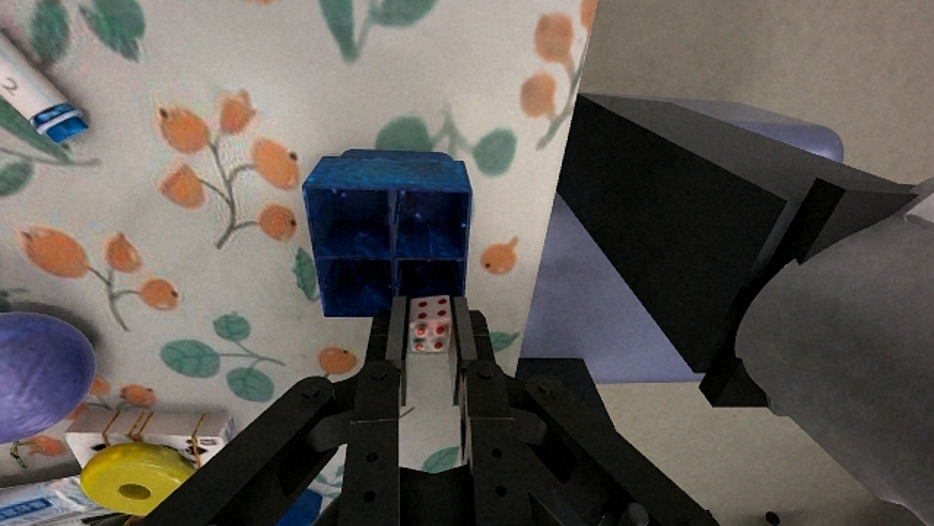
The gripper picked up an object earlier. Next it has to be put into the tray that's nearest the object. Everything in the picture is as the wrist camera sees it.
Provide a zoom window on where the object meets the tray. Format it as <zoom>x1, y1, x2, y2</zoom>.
<zoom>330, 220, 480, 370</zoom>
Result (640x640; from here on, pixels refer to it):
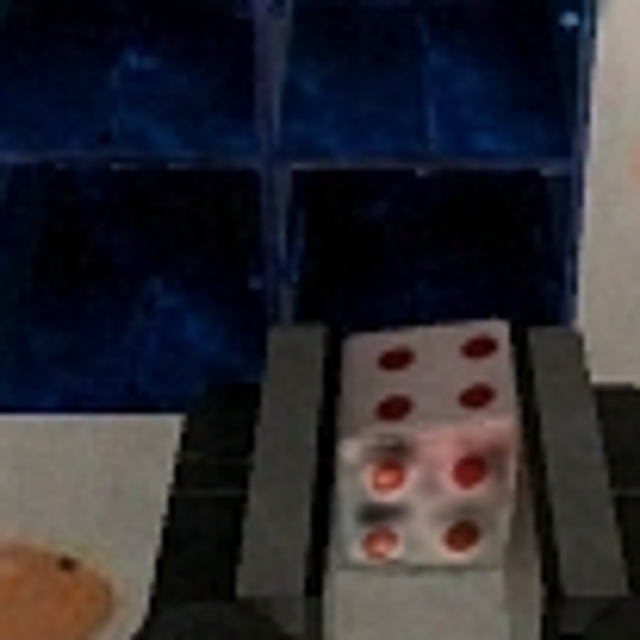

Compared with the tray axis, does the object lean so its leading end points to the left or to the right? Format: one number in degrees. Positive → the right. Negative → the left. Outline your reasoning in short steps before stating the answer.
Leading end at x=425, y=384
10 mm back along its center line: x=427, y=453
If it were straight, that would be at x=426, y=452
The difference has a component of 0.7 px to the right
At about 10.96 px/mm, that's 0.7 / 10.96 = 0.1 mm
Its back end leans asin(0.1 / 10) = 1° that way, so its leading end points to the left
So: -1

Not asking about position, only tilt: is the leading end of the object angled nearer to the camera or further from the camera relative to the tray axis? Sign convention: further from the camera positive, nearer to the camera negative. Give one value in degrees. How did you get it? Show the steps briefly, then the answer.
If it were straight, the object would be seen about 38° from end-on
It's seen about 39° from end-on
Its back end leans 39 - 38 = 1° further from the camera, so its leading end points nearer to the camera
So: -1

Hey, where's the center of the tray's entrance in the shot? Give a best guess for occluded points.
x=422, y=293

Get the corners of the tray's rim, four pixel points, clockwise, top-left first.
x=273, y=169, x=572, y=172, x=555, y=406, x=281, y=407

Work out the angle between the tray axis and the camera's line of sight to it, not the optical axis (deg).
35

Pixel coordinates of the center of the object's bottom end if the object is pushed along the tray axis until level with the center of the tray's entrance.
x=423, y=311
